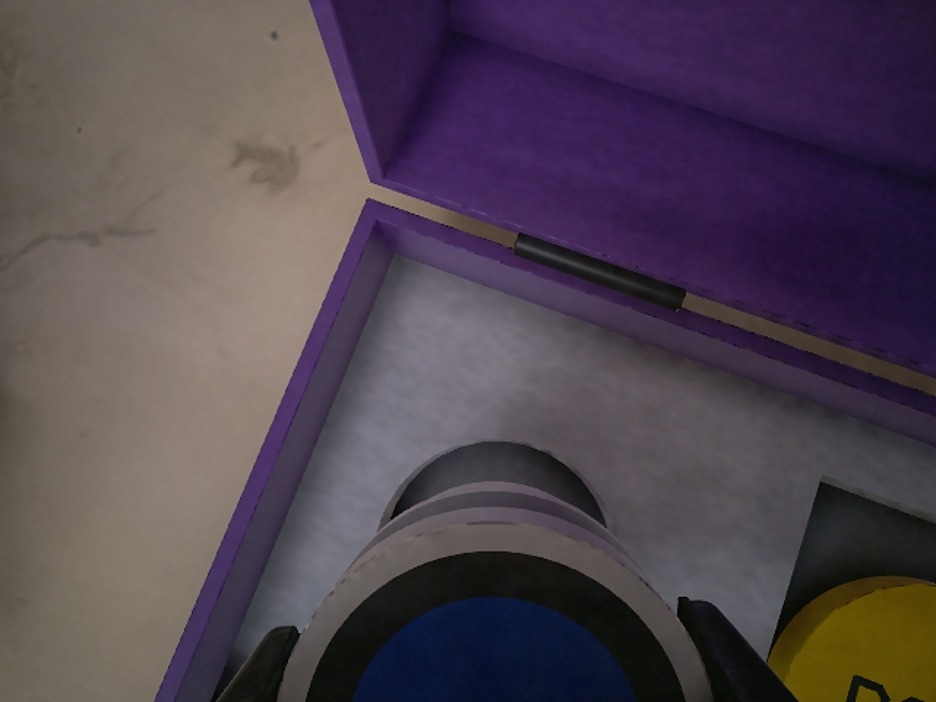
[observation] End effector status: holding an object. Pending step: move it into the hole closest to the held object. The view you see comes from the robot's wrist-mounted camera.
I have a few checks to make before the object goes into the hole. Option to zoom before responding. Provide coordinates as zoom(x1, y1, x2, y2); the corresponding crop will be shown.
zoom(310, 232, 780, 702)
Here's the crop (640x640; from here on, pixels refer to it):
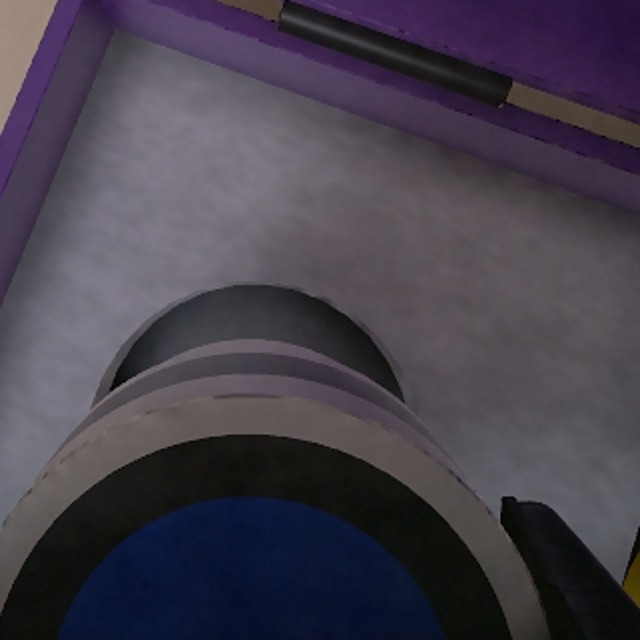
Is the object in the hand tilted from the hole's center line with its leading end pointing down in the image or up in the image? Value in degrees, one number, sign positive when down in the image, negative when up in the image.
-7.7
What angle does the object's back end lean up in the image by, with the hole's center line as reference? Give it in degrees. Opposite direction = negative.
-7.7
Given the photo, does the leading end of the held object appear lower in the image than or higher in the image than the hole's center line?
Lower
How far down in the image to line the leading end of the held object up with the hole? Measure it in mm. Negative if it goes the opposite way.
-4.5
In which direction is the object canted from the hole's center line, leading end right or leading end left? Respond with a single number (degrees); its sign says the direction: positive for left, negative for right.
0.6
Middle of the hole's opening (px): (253, 453)
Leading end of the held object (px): (251, 516)
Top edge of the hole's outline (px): (252, 280)
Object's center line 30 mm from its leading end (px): (251, 618)
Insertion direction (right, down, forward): [0.05, 0.17, 0.98]
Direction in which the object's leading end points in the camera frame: [0.04, 0.03, 1.00]
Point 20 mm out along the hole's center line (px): (252, 473)
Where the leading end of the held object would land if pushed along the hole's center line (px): (253, 481)
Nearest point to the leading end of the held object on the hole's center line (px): (251, 482)
